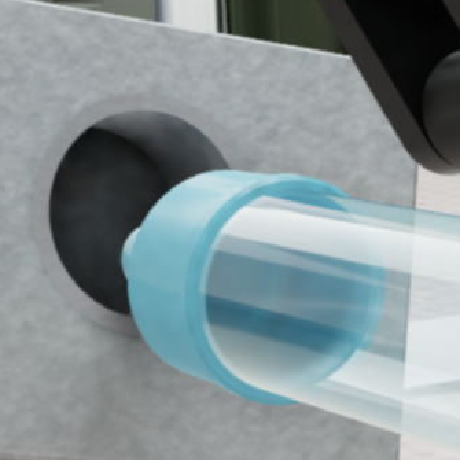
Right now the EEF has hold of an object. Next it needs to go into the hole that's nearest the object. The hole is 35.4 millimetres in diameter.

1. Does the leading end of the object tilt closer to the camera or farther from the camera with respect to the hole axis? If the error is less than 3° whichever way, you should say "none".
none
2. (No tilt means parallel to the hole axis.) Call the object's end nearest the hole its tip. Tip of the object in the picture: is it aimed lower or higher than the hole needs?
higher
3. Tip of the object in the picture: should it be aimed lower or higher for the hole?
lower
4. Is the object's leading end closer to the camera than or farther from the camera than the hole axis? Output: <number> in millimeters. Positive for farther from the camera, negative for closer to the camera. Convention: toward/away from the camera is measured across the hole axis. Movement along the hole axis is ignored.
-2.3
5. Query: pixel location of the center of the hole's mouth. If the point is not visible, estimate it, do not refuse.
x=146, y=213
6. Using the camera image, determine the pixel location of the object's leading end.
x=150, y=256
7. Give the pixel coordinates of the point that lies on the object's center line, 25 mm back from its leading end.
x=219, y=273
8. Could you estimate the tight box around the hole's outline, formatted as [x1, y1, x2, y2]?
[49, 110, 240, 317]
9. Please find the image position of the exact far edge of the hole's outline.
x=239, y=197
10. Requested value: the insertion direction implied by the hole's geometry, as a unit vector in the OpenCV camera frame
[-0.47, 0.10, 0.87]
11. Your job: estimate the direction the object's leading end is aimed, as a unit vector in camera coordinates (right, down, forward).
[-0.51, -0.07, 0.86]
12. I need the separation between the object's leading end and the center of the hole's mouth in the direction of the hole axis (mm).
3.5
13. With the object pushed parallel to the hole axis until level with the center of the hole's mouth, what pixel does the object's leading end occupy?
x=141, y=258
